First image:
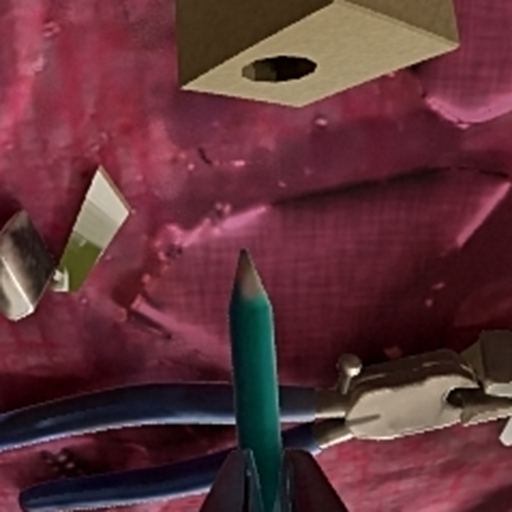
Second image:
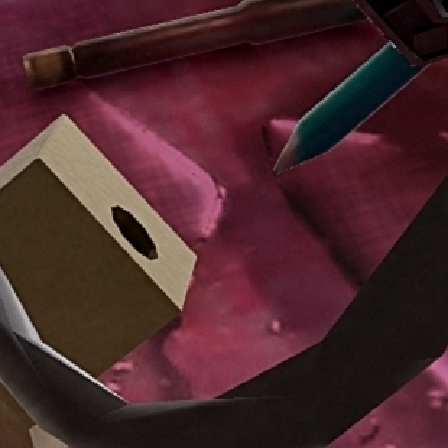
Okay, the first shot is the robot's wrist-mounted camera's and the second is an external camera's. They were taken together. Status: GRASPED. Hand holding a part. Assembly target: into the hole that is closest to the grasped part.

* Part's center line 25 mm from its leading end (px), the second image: [384, 77]
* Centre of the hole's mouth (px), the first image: [278, 69]
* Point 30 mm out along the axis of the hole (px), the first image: [293, 256]
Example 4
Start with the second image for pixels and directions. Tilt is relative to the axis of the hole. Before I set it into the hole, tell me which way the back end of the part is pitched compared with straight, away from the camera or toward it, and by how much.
Toward the camera by 3°
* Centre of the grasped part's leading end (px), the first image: [243, 249]
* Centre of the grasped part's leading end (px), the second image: [275, 171]
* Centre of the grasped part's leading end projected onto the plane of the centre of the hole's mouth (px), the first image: [231, 77]
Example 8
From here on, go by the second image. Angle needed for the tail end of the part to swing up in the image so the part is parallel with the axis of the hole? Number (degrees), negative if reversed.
-2
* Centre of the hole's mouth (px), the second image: [134, 232]
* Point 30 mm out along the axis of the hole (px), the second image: [261, 131]
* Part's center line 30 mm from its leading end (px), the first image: [256, 442]
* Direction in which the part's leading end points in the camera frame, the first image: [-0.07, -1.00, 0.05]
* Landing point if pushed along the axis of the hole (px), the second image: [154, 267]
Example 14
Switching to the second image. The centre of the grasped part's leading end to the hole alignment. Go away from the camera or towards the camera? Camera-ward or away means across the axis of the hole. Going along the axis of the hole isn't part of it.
Away
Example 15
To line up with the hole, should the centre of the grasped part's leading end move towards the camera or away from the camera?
Away
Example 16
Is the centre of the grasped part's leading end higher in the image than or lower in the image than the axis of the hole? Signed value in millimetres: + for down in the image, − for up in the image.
7.0
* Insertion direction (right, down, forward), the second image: [-0.68, 0.62, 0.38]
